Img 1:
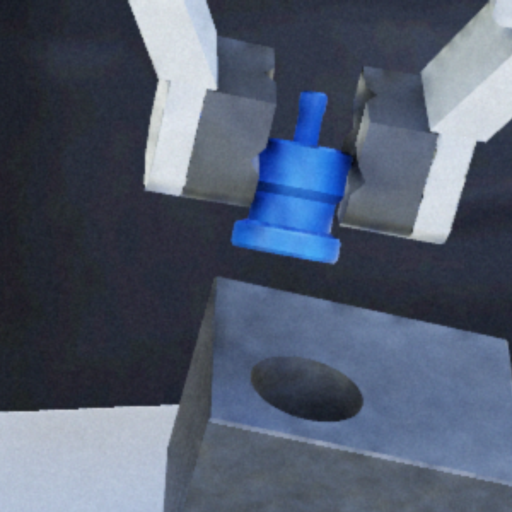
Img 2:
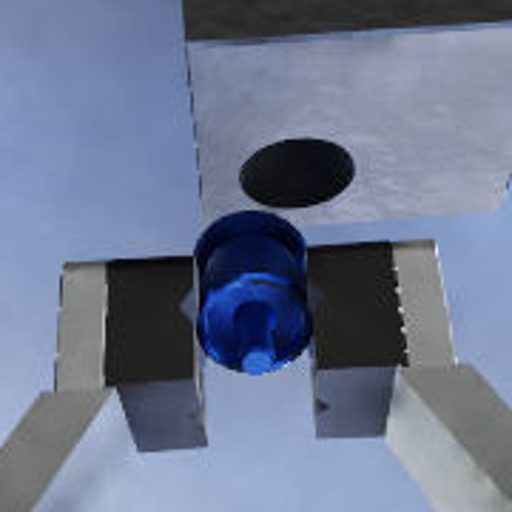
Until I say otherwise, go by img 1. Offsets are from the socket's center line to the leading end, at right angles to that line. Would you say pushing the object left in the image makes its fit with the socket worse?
Yes
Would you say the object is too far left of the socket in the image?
Yes
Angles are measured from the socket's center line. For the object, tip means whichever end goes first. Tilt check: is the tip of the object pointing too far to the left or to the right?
right
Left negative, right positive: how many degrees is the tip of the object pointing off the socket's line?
6.0°
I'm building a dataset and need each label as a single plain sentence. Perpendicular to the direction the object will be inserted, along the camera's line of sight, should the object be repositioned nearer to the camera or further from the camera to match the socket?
It should be repositioned nearer to the camera.
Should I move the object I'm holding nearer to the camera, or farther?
I should move it nearer.
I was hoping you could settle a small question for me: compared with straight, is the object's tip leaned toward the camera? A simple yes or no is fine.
Yes
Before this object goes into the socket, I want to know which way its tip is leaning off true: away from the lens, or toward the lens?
Toward the lens
